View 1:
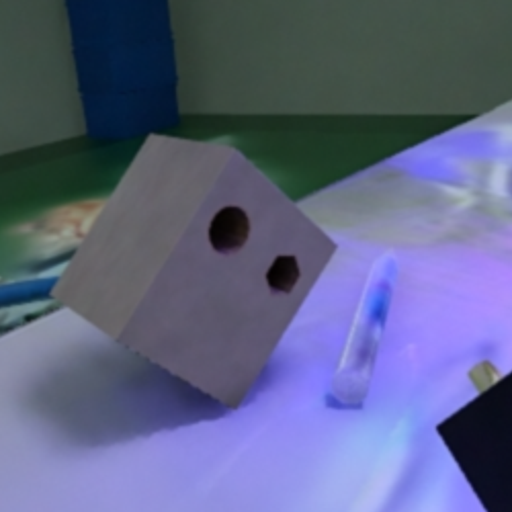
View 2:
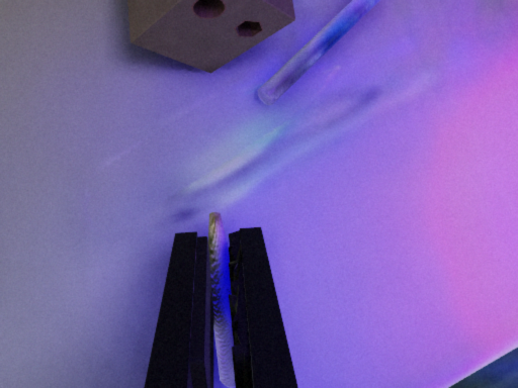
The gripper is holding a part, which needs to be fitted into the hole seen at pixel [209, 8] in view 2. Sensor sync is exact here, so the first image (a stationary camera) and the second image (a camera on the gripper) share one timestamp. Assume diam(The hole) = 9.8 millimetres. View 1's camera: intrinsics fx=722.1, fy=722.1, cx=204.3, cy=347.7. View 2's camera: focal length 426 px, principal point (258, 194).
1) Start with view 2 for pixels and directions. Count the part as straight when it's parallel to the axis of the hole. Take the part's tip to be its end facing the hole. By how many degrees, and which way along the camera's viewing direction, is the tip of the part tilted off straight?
33° toward the camera

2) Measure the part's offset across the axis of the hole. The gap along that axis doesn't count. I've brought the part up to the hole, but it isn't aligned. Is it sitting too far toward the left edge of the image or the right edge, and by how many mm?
The left edge, 5 mm

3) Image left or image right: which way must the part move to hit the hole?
Image right

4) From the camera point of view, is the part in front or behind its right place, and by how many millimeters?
Behind, 5 mm

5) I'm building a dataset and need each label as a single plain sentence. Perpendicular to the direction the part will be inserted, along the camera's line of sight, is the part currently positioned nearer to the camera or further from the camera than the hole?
It is positioned further from the camera.
